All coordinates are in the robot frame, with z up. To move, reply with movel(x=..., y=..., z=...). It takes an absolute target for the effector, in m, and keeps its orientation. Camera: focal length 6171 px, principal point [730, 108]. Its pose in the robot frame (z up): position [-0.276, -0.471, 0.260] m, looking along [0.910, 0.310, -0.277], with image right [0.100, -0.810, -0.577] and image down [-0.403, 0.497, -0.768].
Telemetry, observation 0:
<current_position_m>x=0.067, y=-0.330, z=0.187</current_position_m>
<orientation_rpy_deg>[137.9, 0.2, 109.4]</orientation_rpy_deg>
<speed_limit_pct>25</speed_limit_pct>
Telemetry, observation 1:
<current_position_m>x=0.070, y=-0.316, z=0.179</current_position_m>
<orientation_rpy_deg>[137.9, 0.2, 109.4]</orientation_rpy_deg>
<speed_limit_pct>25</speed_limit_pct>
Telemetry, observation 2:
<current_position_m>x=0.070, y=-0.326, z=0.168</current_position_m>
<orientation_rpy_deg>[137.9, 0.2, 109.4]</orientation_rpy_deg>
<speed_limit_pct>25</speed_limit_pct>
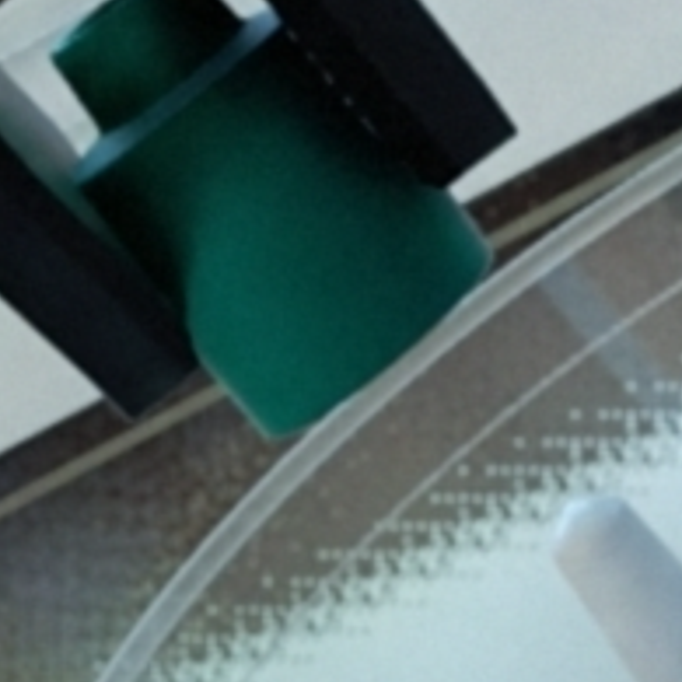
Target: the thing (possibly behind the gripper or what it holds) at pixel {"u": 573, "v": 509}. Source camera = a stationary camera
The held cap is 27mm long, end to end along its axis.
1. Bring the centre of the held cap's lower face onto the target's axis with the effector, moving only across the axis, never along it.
movel(x=0.076, y=-0.327, z=0.168)
